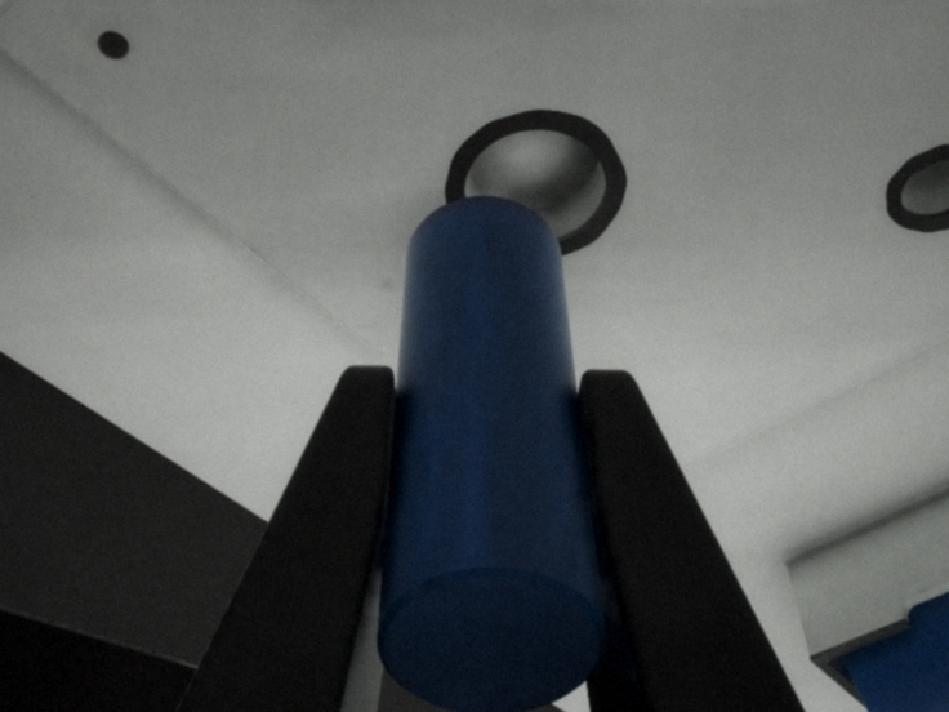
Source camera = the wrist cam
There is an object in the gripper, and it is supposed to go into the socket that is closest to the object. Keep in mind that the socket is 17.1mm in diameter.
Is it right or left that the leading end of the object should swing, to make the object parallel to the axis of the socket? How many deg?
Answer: 0°

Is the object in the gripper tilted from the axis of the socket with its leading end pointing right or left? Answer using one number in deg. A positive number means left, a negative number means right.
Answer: 0

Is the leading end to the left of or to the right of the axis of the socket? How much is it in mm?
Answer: left, 6 mm

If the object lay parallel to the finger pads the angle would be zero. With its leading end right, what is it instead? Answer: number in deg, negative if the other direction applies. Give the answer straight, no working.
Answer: 0

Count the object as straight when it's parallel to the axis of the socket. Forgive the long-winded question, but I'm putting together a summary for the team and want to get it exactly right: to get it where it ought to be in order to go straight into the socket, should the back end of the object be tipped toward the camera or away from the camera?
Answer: Away

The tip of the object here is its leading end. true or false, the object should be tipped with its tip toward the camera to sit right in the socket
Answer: true

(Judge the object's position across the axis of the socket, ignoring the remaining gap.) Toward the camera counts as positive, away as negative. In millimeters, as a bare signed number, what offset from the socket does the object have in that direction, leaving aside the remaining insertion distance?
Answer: 7

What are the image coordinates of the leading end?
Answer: x=483, y=261

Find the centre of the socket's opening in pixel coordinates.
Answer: x=535, y=190

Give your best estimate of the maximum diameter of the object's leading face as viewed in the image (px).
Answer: 155 px

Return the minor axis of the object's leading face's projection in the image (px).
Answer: 130 px

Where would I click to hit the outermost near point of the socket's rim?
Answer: x=532, y=129

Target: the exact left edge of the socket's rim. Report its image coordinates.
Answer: x=464, y=195

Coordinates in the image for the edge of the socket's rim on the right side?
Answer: x=606, y=185

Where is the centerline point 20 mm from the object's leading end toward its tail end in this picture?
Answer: x=485, y=381

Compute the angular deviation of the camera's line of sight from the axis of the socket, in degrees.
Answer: 35°

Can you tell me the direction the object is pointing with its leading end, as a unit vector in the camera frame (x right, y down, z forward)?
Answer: [-0.01, -0.62, 0.79]

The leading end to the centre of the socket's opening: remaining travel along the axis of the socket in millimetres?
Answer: 21 mm

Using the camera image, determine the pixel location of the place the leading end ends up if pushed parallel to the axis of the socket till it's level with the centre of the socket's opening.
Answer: x=480, y=147
